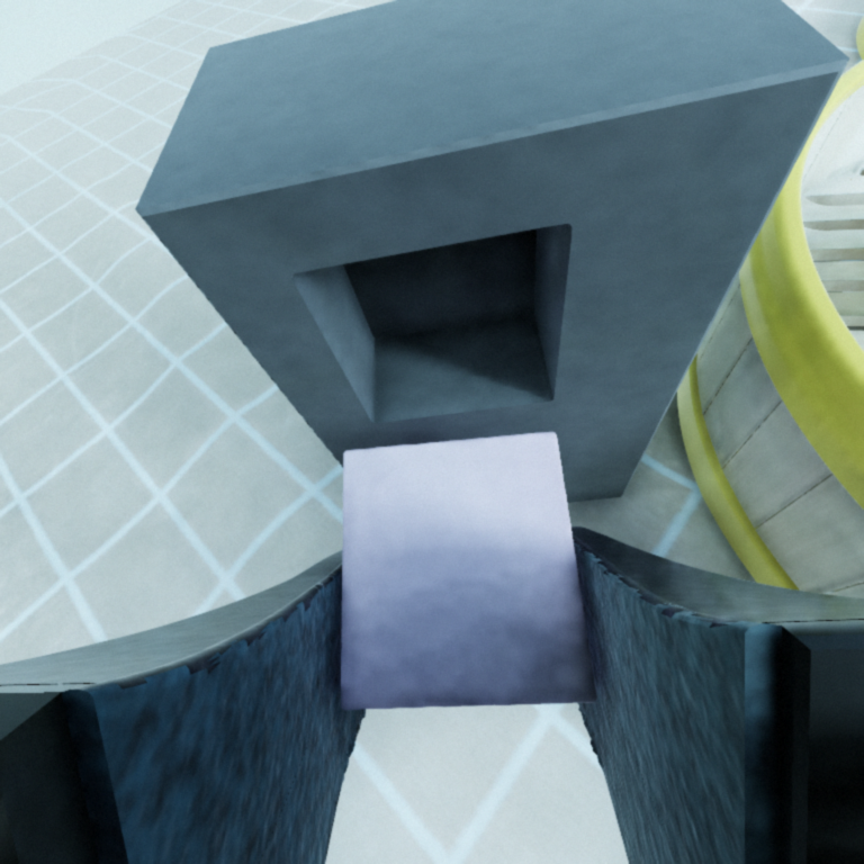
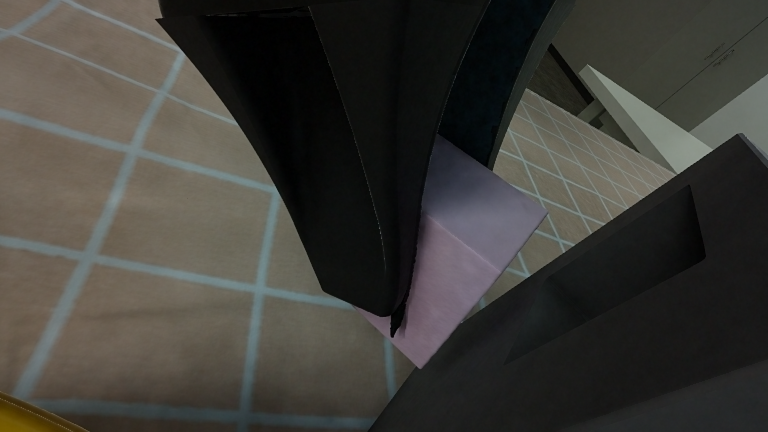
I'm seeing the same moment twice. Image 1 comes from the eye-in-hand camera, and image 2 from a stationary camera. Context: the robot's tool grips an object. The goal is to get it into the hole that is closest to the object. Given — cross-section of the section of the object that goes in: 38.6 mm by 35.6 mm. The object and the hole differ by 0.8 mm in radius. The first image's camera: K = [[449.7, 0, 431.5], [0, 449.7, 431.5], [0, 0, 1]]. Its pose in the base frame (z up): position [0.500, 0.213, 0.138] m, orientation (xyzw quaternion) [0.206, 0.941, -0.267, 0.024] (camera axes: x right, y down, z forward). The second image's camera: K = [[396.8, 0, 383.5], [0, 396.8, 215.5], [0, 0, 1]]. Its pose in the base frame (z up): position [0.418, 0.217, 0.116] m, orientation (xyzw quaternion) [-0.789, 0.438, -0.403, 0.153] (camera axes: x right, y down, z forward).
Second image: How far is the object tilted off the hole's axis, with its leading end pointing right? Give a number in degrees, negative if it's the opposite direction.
7.9

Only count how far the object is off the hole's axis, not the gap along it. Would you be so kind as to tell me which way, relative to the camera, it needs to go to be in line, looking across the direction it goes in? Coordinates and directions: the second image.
Toward the camera

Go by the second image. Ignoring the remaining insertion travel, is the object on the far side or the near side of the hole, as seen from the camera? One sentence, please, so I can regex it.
It is on the far side.

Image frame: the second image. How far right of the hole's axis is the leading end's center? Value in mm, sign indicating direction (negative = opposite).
-20.4

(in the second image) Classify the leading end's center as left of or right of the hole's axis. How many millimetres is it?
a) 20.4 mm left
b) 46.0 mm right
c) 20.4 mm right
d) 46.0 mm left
a

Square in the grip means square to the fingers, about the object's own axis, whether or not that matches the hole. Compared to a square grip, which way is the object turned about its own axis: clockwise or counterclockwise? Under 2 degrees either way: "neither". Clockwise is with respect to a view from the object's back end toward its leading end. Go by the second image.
neither

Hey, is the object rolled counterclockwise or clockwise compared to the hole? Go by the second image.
Clockwise

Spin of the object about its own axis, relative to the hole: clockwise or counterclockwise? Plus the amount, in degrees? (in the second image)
Clockwise, 1.9 degrees

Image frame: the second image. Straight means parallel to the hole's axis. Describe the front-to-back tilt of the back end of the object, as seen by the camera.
Leaning away from the camera

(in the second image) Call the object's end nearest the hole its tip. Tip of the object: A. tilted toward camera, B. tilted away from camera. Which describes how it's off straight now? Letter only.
A

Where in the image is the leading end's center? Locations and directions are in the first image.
(455, 466)

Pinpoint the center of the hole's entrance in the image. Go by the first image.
(447, 350)

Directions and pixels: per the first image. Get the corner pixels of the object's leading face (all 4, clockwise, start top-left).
(341, 444), (556, 425), (535, 481), (390, 492)

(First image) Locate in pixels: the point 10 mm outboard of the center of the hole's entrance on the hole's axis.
(452, 399)

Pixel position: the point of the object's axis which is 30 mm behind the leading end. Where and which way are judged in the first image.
(466, 625)

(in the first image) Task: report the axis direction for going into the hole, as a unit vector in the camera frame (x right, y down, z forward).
[-0.05, -0.86, 0.51]

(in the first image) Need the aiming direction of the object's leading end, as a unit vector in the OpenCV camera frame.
[-0.05, -0.94, 0.34]

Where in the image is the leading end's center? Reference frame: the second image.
(487, 290)

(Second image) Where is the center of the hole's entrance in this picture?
(598, 272)

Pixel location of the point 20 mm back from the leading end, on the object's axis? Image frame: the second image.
(426, 240)

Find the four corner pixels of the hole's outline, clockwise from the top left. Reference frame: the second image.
(544, 279), (689, 183), (707, 258), (502, 366)

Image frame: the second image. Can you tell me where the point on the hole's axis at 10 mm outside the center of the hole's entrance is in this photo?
(562, 236)

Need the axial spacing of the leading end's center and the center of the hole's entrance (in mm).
9.5 mm

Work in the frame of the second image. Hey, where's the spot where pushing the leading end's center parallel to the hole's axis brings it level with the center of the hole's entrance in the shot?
(514, 319)

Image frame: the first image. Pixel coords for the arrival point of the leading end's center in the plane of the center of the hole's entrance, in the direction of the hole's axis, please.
(452, 426)
